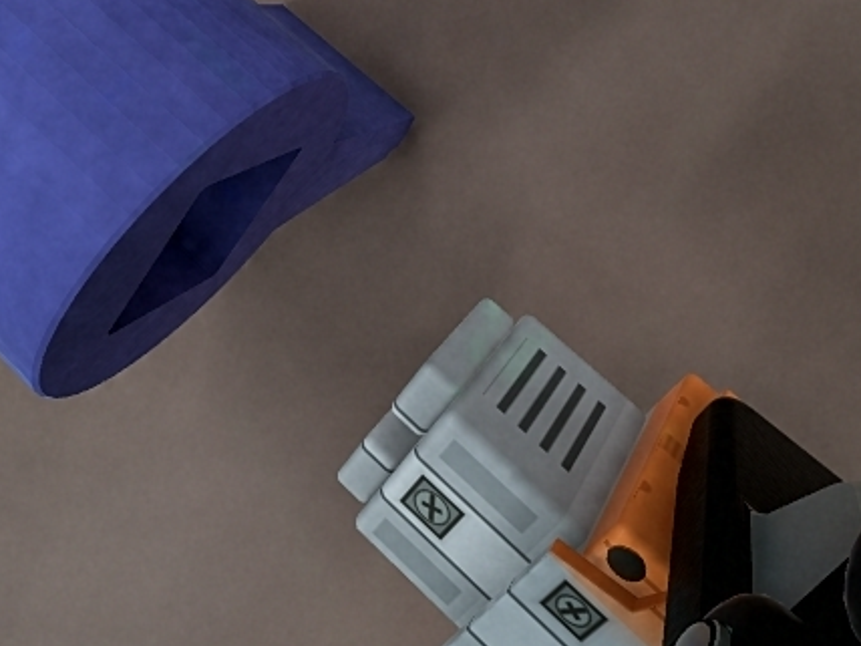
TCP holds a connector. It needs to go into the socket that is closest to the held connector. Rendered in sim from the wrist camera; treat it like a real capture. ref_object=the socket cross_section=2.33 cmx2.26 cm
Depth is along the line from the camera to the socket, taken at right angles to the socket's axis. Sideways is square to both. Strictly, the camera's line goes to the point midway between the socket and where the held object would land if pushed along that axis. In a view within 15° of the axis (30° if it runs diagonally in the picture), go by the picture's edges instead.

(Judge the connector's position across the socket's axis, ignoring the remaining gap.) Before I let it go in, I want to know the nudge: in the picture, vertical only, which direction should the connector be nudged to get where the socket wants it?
Down
